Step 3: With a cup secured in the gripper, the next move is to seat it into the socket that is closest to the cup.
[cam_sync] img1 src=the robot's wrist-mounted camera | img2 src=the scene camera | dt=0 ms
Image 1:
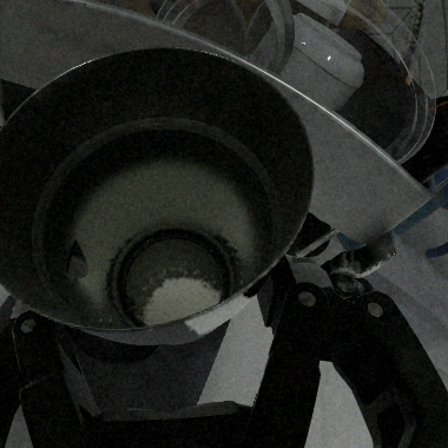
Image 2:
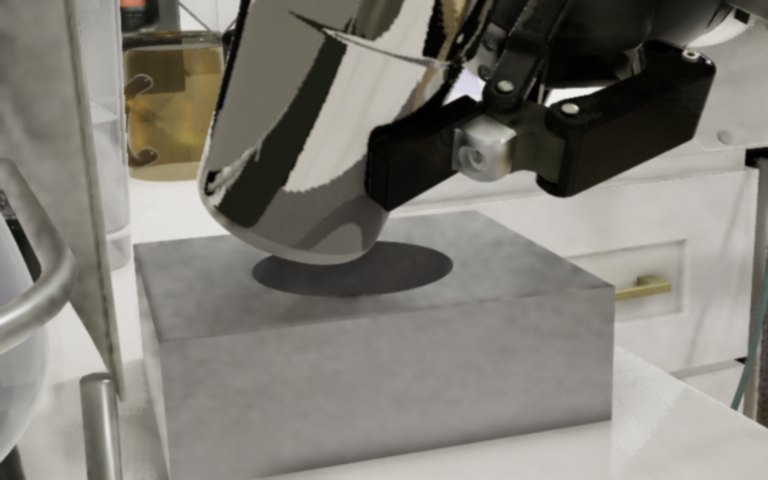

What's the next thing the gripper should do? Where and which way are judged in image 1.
Tilt the cup's top 24° right and 9° up in the image, pivoting on its lower end. Move the cup 24 mm left and 7 mm down in the image. Then slide it straight in.
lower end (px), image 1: [173, 284]
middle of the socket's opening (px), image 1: [118, 301]
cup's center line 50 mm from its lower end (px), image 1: [159, 241]
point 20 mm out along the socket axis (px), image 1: [126, 284]
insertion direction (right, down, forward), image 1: [-0.33, 0.40, 0.85]
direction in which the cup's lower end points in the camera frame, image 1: [0.08, 0.27, 0.96]
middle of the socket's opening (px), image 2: [352, 266]
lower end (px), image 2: [283, 219]
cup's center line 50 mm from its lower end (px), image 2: [338, 72]
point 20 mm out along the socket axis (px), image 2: [350, 200]
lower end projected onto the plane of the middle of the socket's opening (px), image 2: [285, 256]
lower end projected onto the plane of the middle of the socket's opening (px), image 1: [166, 293]
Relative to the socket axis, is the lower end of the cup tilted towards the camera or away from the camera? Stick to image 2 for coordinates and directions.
away
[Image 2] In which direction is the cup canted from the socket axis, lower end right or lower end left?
left
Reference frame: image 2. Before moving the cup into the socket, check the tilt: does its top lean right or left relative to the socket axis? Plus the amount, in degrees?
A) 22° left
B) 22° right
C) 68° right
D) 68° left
B
